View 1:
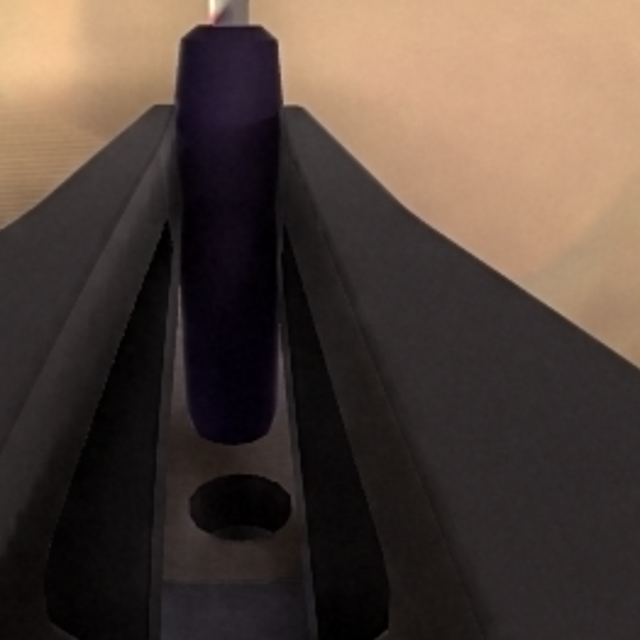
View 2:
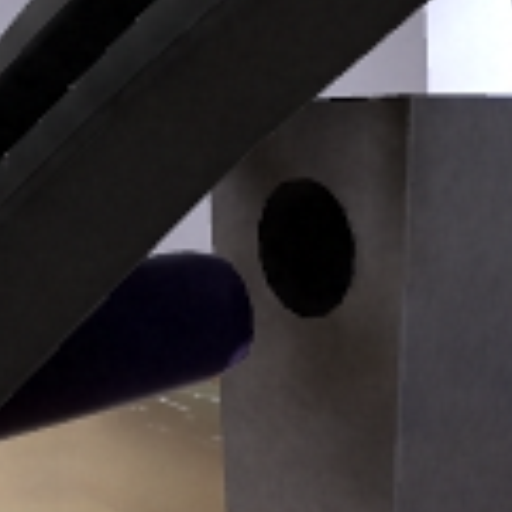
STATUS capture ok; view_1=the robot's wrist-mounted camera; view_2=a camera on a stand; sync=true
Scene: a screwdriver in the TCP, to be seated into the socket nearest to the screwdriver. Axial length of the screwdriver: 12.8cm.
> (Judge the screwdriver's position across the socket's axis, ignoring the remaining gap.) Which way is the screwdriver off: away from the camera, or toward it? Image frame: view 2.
away
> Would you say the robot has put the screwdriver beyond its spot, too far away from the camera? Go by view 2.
Yes
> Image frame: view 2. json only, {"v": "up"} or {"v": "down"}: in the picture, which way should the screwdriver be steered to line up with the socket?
{"v": "up"}
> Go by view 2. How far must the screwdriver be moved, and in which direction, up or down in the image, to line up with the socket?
5 mm up
